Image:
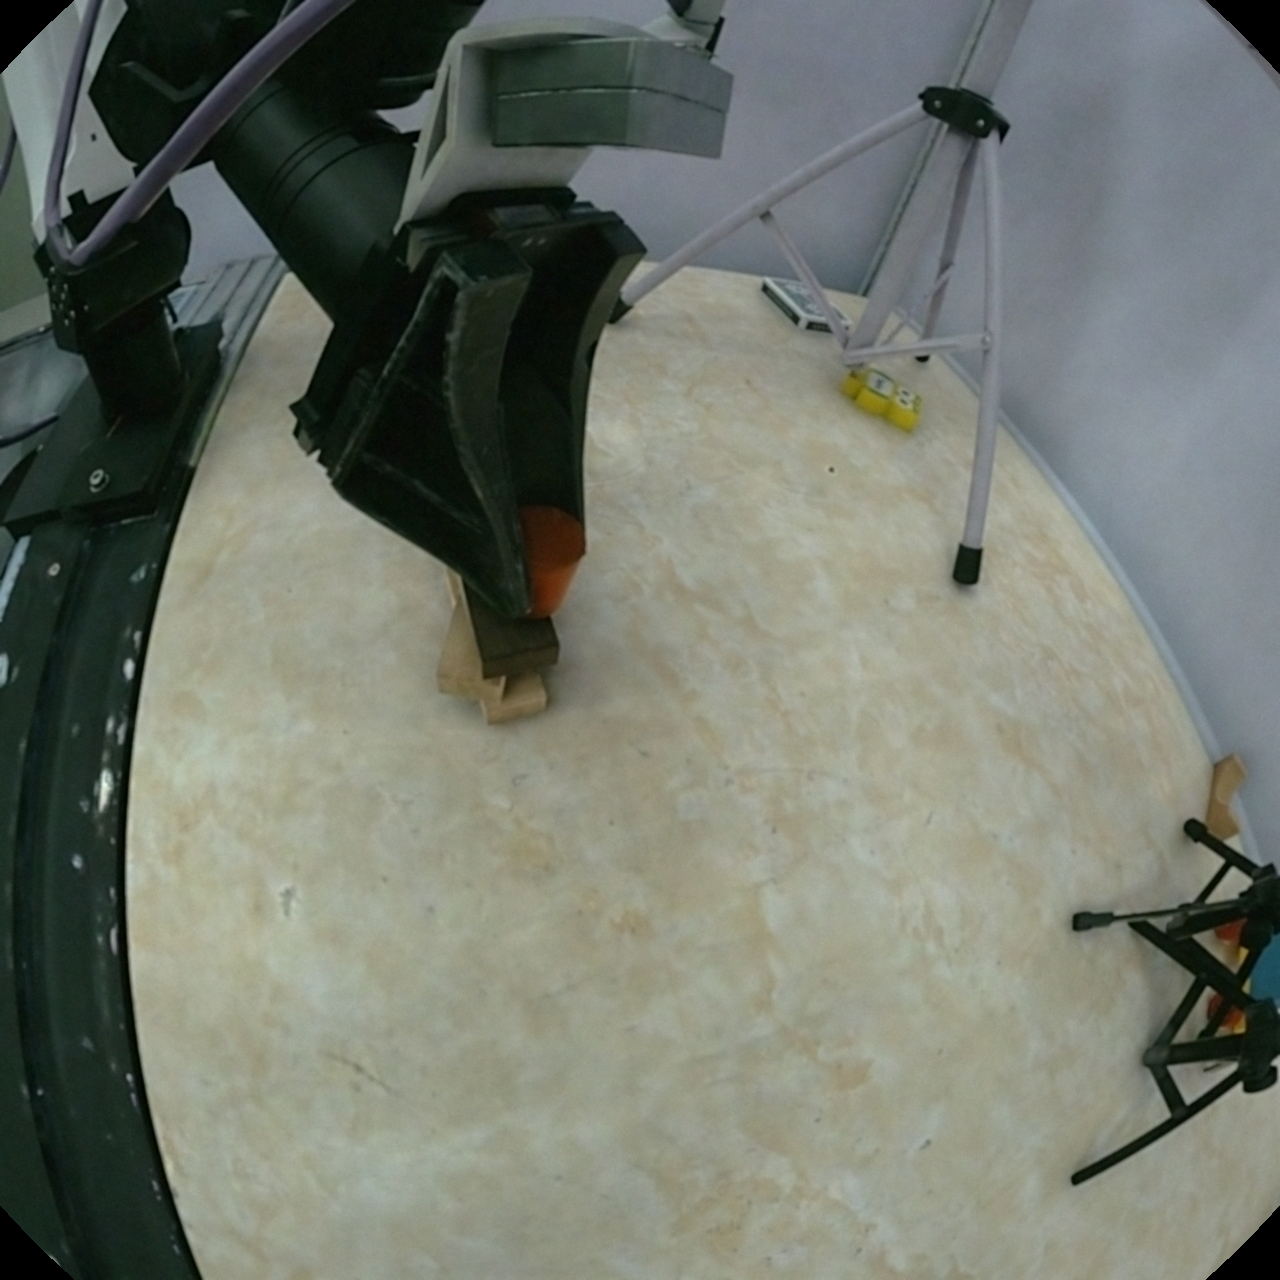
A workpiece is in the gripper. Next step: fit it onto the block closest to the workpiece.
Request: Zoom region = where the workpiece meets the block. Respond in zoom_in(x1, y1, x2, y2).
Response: zoom_in(390, 440, 690, 740)
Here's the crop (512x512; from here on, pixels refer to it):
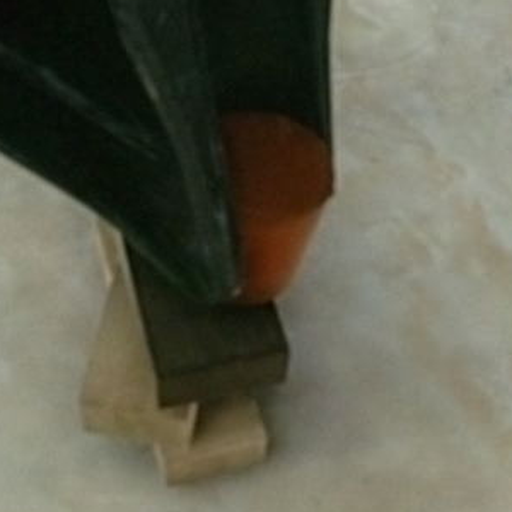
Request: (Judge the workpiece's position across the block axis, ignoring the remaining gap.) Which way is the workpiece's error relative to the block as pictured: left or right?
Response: Right
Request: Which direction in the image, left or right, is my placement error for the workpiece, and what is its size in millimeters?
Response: Right, 10.0 mm
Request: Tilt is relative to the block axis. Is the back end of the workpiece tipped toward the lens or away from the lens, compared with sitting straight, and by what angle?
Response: Away from the lens, 2°
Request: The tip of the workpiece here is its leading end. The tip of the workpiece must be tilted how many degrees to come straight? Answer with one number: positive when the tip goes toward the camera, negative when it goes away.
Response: -2°
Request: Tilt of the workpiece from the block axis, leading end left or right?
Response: Left
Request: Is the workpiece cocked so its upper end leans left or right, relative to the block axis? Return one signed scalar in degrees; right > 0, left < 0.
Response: 9
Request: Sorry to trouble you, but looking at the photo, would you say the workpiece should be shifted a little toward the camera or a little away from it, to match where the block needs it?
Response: away
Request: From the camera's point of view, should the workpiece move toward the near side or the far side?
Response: Toward the far side.
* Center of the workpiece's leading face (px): (236, 251)
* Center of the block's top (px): (191, 253)
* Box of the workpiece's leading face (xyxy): [170, 201, 300, 305]
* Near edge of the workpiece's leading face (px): (235, 305)
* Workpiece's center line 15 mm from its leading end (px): (250, 207)
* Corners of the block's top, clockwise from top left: (104, 167), (225, 147), (292, 350), (154, 379)
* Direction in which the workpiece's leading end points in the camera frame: [-0.34, 0.55, 0.76]
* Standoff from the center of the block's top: 4.1 mm
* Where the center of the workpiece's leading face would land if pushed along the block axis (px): (235, 262)
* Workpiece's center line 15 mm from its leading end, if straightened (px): (239, 208)
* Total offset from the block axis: 10.2 mm
